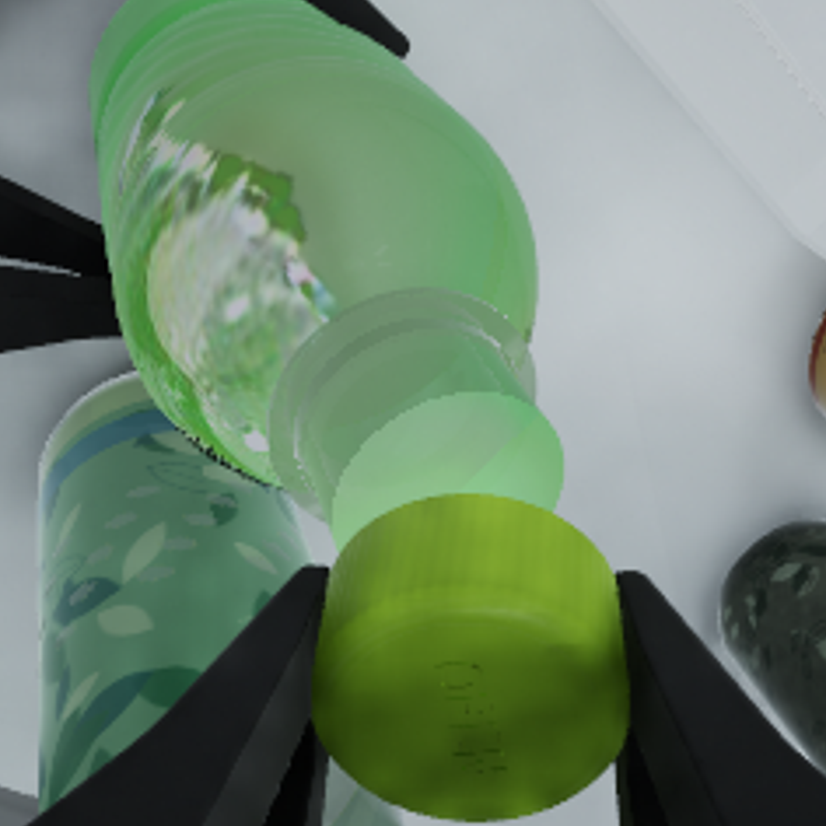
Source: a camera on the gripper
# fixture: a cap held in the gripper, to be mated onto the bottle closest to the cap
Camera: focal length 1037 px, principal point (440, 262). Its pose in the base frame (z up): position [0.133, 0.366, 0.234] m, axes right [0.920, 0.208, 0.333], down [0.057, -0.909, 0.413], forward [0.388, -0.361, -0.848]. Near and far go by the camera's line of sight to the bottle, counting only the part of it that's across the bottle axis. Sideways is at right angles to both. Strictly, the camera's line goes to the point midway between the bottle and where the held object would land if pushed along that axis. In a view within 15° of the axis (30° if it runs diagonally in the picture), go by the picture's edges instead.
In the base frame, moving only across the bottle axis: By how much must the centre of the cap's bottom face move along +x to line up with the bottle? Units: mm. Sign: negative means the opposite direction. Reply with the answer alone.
-2.2
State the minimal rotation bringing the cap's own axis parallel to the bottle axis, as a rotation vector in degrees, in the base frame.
[-5, 22, 0]
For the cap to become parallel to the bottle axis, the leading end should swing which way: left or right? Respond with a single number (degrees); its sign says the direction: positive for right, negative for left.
-21
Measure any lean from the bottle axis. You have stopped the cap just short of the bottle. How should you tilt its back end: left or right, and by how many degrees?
Right, 21°
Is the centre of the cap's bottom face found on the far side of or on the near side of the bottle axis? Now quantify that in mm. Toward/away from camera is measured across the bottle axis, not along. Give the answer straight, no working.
9.2 mm to the far side
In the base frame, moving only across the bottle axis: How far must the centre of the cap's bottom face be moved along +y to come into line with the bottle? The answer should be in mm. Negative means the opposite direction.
9.6
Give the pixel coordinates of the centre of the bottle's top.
(452, 498)
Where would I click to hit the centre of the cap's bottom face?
(472, 610)
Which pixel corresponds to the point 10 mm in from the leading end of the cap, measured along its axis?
(469, 690)
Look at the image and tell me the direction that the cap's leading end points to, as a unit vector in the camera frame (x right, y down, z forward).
[0.05, -0.44, 0.89]
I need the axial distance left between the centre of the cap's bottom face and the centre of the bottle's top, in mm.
6.0
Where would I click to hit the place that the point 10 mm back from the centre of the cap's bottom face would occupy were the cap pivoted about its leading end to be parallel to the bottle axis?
(510, 684)
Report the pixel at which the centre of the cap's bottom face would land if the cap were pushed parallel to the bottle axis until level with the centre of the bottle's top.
(452, 571)
